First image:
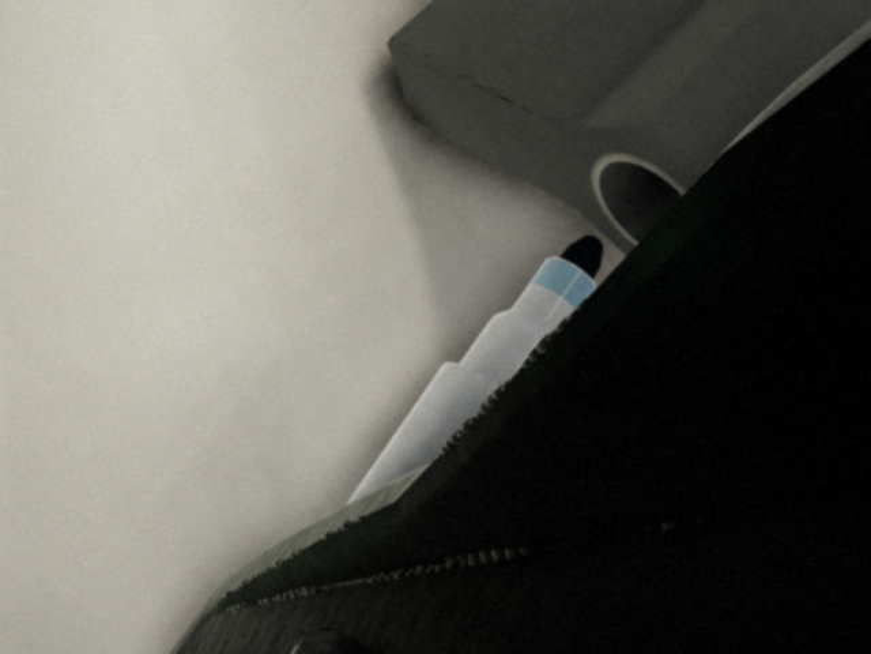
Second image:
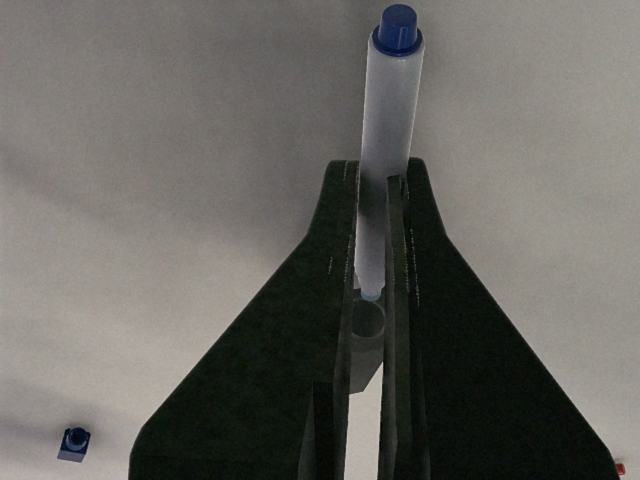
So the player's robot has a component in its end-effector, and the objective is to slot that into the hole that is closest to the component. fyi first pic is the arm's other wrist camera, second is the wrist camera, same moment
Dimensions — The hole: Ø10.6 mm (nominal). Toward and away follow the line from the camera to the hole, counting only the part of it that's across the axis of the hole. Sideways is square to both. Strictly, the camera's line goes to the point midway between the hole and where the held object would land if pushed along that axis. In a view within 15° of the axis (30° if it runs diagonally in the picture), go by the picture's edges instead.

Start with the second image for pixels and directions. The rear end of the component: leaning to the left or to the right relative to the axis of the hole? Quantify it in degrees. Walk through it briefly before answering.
Leading end at (369, 300)
50 mm back along its center line: (382, 179)
If it were straight, that would be at (427, 188)
The difference has a component of 43.9 px to the left
At about 5.05 px/mm, that's 43.9 / 5.05 = 8.7 mm
Its rear end leans asin(8.7 / 50) = 10° that way, so its leading end points to the right
So: 10° left

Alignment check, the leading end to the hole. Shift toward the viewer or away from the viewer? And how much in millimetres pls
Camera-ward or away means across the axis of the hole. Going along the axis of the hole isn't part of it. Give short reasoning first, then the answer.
The second image: leading end at (369, 300), hole at (364, 318)
The first image: leading end at (595, 239), hole at (649, 212)
Let g be the gap along the axis, d the offset away from the second image's camera, and s the offset to the right in the second image
s ≈ -0.9 mm
In the second image it looks 4.8 mm out along the axis: 0.48 g + 0.88 d = 4.8
In the first image it looks 4.7 mm out along the axis: 0.87 g + 0.36 d - 0.33 s = 4.7
Solving: g = 3.6 mm, d = 3.5 mm
So: 3.5 mm toward
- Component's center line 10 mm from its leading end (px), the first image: (531, 333)
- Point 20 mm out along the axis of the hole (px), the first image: (489, 380)
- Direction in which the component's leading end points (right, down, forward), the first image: [0.56, -0.80, 0.21]
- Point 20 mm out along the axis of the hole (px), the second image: (383, 282)
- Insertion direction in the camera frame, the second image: [-0.17, 0.52, 0.84]
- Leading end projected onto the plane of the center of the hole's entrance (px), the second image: (366, 306)
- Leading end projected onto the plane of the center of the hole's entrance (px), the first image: (622, 212)

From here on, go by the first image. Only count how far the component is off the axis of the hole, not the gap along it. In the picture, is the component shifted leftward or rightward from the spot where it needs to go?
It's shifted leftward.

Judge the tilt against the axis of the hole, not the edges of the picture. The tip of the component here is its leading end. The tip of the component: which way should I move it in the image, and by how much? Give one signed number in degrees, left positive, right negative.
-9°

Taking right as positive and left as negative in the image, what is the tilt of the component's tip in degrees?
-9°
